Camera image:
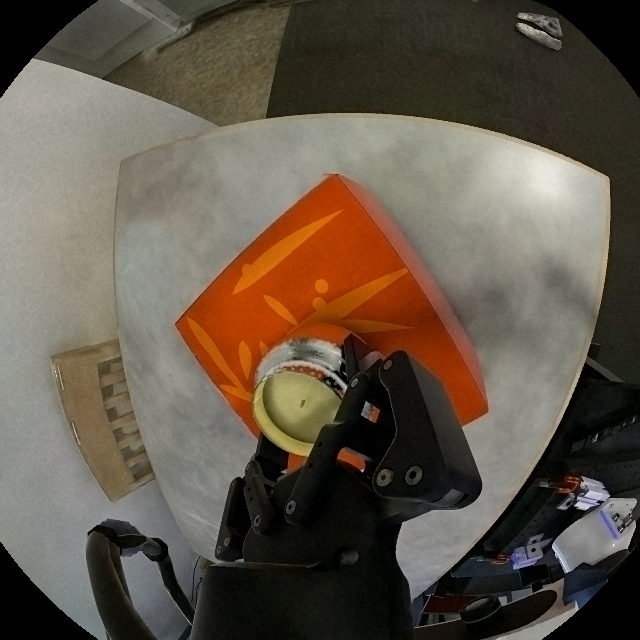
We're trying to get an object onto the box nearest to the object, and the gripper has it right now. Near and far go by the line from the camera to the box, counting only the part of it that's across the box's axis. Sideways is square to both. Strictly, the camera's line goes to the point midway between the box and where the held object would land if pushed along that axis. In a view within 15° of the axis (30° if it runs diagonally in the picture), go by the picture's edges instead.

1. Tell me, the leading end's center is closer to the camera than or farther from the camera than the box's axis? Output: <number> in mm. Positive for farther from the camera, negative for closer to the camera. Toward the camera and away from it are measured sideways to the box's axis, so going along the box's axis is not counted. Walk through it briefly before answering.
Leading end at (325, 374), box at (335, 356)
Gap along the axis ≈ 3.3 mm
Pushed straight on, it lands at (327, 372)
Its miss has a component of 18.2 px farther from the camera
Scale that way ≈ 1.2 px/mm
Offset = 18.2 / 1.2 = 15.2 mm
So: 15.2
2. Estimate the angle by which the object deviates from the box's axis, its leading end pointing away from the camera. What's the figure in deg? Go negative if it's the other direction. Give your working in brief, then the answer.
If it were straight, the object would be seen about 29° from end-on
It's seen about 29° from end-on
Its tail end leans 29 - 29 = 0°
So: 0
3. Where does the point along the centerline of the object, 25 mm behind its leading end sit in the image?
(316, 389)
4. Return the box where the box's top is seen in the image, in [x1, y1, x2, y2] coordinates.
[195, 171, 490, 480]
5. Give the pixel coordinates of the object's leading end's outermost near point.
(351, 330)
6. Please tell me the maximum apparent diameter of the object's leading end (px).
105
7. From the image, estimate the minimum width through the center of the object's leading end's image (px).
92
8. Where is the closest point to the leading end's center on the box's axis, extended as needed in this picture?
(334, 357)
